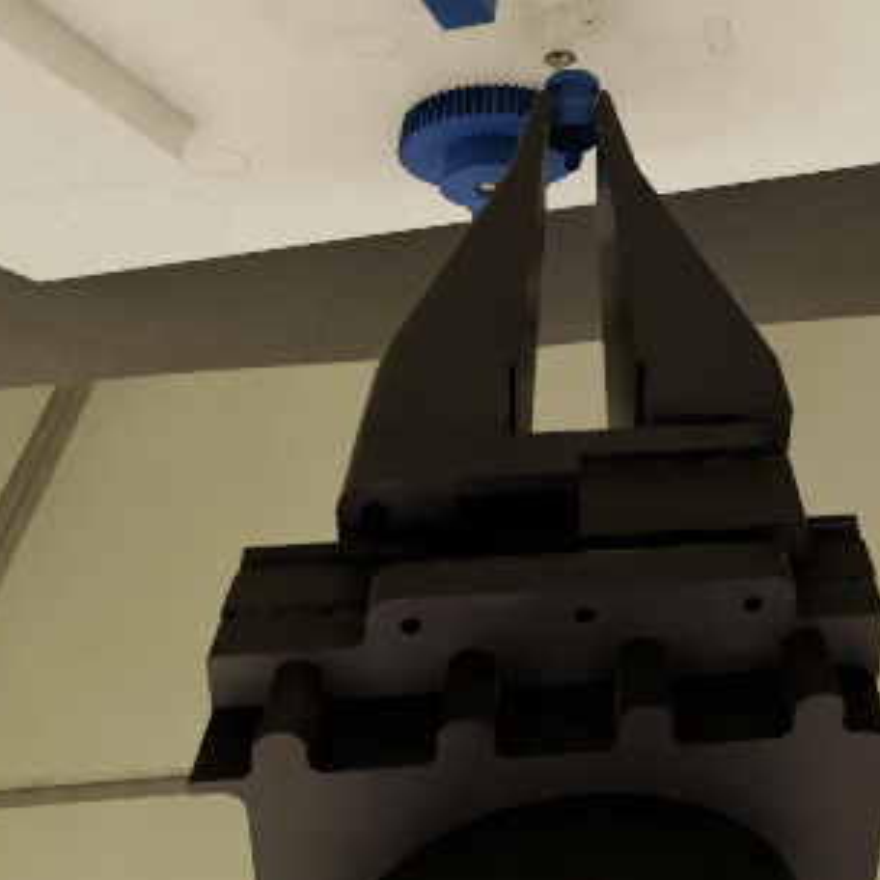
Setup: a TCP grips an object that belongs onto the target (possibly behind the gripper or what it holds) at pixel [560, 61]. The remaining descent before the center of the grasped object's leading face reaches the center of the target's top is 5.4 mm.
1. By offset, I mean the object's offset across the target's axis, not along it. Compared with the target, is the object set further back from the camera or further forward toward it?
Further back
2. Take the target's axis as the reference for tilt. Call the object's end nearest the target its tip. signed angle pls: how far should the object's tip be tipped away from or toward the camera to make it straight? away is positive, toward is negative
-7°
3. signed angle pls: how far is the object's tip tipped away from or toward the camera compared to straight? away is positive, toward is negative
+7°
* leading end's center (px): [572, 85]
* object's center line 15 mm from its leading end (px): [572, 139]
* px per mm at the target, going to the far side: 2.0
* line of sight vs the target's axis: 60°
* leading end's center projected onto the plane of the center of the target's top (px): [572, 65]
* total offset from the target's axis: 4.0 mm
